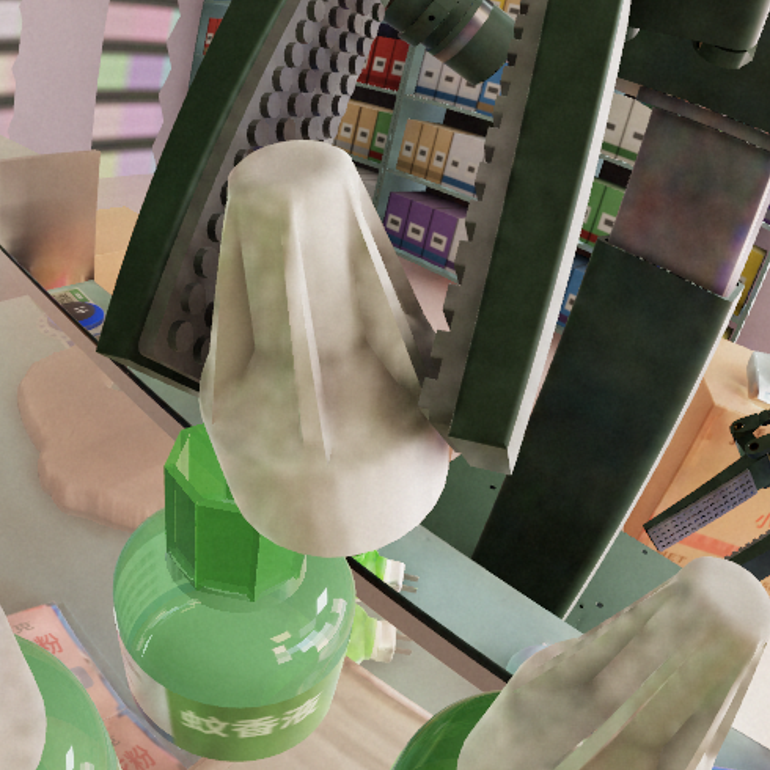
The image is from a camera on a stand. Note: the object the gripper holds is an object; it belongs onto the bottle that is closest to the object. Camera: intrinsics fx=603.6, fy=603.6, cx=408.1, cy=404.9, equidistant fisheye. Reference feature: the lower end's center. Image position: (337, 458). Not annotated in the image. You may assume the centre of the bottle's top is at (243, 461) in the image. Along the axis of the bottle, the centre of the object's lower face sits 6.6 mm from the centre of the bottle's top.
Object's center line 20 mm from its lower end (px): (316, 339)
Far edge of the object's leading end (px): (337, 377)
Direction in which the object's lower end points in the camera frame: [0.01, 0.65, 0.76]
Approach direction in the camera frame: [-0.23, 0.83, 0.51]
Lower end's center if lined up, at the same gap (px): (247, 421)
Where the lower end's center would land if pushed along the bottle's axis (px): (329, 498)
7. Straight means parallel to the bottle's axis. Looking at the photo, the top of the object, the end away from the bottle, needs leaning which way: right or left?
right
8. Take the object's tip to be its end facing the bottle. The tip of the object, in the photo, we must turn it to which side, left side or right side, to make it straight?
left
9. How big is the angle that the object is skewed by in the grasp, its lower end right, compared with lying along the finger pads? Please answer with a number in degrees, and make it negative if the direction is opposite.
-1
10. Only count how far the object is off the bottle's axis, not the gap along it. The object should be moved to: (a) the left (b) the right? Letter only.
a
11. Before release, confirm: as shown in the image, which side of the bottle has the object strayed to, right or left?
Right
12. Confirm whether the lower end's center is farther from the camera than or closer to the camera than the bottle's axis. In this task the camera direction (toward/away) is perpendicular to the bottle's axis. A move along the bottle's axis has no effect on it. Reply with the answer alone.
Closer
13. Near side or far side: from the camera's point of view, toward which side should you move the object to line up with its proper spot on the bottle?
Far side
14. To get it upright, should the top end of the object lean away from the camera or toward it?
away
